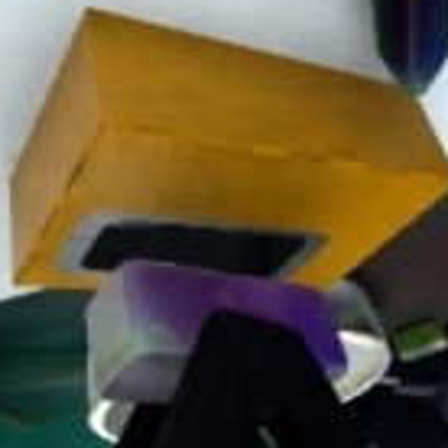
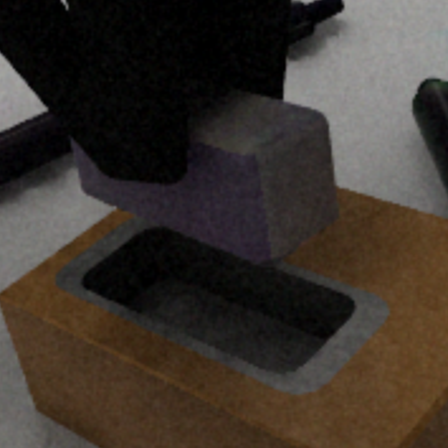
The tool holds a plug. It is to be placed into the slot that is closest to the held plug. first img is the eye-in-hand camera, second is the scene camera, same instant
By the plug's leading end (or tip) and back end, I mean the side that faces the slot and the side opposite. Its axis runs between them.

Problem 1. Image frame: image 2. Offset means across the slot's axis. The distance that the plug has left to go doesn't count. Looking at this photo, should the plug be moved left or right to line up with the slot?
It should be moved left.
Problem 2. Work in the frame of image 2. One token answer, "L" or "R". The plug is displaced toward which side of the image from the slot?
R
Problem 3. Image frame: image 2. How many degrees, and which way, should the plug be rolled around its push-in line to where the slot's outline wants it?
4.1° counterclockwise.
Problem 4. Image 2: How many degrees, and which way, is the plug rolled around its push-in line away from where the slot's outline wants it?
4.1° clockwise.
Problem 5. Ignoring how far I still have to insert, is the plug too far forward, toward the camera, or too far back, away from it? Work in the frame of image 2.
It's too far back.
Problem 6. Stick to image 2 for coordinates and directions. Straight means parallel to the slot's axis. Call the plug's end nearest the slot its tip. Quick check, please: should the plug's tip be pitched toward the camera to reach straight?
No
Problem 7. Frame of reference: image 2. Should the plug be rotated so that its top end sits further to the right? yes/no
no
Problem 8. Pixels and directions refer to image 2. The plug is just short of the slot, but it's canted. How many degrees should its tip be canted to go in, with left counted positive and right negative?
-2.9°
